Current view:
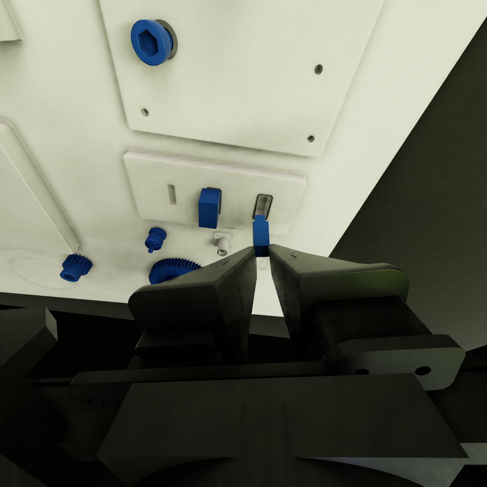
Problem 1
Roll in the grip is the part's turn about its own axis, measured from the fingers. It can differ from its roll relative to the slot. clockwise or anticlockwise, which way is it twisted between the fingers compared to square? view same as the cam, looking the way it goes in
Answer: clockwise
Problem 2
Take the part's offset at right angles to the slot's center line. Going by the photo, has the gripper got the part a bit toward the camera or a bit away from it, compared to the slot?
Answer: A bit away from the camera, 4 mm.
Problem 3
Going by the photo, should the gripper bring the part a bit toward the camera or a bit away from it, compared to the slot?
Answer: A bit toward the camera, 4 mm.
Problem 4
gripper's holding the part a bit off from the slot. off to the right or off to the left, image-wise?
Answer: to the left
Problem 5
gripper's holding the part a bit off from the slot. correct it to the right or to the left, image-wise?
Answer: to the right
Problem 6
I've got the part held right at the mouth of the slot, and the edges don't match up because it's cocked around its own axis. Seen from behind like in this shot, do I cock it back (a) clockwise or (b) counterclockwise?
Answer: a
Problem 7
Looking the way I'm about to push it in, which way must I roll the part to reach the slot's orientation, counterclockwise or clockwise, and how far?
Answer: Clockwise, 10°.
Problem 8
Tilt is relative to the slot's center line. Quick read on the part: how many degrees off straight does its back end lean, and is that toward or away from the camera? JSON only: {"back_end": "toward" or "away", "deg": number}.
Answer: {"back_end": "toward", "deg": 4}
